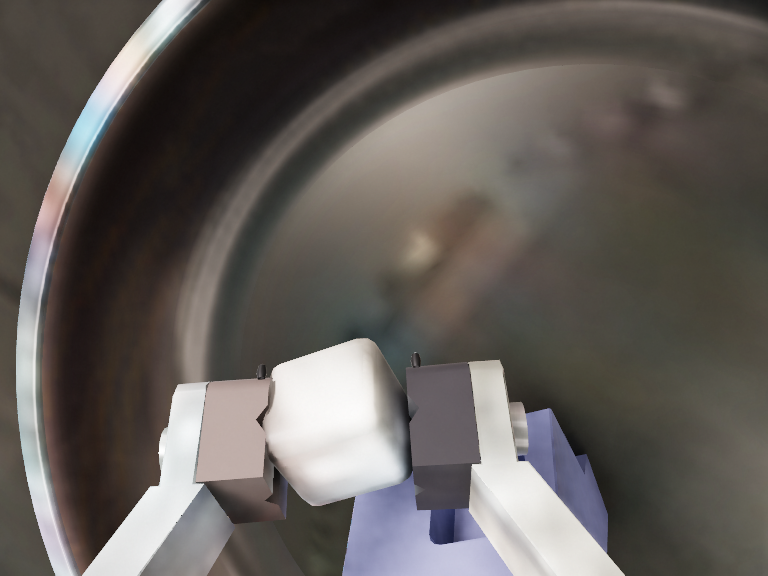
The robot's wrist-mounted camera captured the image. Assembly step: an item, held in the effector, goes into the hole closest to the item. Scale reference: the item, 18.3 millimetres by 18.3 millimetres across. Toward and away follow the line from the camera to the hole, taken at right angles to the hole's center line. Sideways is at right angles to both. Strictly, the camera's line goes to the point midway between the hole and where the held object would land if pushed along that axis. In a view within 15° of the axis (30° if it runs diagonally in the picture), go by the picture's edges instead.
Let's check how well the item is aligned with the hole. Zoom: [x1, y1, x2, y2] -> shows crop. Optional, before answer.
[170, 166, 580, 576]
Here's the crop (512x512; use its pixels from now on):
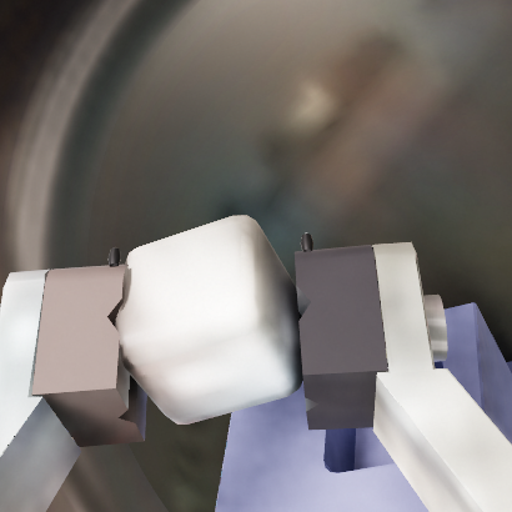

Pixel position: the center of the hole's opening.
(384, 409)

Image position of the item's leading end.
(242, 361)

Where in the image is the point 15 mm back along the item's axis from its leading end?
(191, 289)

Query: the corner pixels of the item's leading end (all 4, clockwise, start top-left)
(184, 330), (302, 294), (309, 398), (177, 434)

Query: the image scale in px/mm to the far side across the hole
5.2

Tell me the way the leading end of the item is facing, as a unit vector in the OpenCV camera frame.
[0.39, 0.71, 0.58]

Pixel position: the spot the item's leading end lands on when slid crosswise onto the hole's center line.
(306, 291)

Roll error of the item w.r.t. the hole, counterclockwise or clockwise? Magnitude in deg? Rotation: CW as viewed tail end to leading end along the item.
Counterclockwise, 7°

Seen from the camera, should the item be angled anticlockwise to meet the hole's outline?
No

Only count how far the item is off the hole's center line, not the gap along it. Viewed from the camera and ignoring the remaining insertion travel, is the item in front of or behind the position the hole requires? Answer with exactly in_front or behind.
in_front

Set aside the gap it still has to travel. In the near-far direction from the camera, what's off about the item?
It's too near the camera.

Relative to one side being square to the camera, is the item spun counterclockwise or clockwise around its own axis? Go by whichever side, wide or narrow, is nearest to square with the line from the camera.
Clockwise

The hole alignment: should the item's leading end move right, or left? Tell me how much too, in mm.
Right, 12 mm

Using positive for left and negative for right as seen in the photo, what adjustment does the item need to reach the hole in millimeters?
-12 mm

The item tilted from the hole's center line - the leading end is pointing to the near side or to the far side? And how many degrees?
Far side, 5°

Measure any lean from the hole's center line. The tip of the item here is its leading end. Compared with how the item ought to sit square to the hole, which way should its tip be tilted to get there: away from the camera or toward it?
Toward it

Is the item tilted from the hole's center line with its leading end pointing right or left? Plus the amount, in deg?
Left, 2°

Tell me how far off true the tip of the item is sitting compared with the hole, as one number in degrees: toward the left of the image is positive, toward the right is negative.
2°
